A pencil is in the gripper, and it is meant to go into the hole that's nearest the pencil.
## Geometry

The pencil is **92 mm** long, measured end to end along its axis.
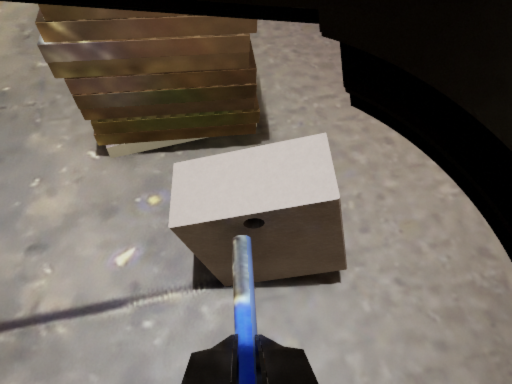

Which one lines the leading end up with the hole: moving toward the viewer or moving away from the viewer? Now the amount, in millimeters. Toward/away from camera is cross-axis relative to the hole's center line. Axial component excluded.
Toward, 5 mm
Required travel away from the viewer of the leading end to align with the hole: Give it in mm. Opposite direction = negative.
-5
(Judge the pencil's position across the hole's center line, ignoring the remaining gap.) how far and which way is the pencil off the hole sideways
6 mm left
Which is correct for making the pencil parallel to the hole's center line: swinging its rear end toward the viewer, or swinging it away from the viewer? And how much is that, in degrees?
Away, 3°
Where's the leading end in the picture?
[241, 239]
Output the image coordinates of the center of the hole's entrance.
[253, 223]
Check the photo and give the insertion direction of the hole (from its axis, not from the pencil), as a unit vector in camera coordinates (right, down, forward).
[-0.06, -0.83, 0.55]
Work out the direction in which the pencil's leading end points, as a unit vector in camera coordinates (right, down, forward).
[-0.07, -0.80, 0.60]
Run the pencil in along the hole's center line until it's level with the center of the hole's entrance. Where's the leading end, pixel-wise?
[241, 229]
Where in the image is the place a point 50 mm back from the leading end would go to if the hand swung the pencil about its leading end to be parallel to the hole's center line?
[246, 367]
